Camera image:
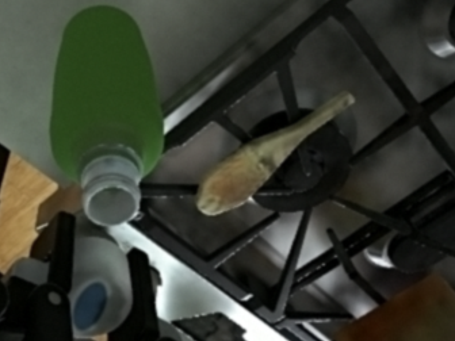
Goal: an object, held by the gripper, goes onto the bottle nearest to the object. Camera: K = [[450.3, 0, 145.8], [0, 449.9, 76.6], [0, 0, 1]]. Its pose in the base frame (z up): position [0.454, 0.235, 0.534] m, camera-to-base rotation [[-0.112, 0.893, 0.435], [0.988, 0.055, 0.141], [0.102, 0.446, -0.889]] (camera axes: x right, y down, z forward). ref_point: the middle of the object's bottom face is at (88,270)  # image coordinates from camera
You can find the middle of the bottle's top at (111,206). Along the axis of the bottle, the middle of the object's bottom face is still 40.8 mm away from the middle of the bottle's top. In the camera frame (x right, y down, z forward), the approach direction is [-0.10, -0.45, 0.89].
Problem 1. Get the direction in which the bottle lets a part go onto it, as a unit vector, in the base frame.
[0.00, 0.00, -1.00]

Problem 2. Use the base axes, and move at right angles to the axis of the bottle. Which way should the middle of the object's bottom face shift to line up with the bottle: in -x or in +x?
+x

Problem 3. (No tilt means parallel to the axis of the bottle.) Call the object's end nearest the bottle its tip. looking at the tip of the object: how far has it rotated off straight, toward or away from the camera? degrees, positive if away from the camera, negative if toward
+8°

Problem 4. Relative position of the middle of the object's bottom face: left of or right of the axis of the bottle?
Left

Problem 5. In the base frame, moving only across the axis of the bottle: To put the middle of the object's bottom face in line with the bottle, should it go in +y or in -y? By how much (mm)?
+y, 10.6 mm

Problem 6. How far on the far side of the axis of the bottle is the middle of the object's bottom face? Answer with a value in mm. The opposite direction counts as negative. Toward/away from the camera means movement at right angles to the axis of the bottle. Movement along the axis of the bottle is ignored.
-6.8

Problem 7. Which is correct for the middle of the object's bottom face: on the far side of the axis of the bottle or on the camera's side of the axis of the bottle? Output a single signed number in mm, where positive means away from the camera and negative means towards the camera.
-6.8

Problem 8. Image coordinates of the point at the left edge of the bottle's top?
(83,207)

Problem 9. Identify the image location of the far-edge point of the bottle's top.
(111,227)

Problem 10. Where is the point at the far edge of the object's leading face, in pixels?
(89,302)

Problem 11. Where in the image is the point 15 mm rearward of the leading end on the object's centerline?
(89,302)

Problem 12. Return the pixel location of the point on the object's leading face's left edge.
(47,274)

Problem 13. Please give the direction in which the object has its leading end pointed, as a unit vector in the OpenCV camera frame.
[-0.15, -0.32, 0.94]

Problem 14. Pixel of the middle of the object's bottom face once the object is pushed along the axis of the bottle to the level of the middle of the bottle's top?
(89,195)

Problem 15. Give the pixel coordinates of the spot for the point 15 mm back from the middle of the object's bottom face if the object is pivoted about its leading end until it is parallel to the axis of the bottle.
(87,306)
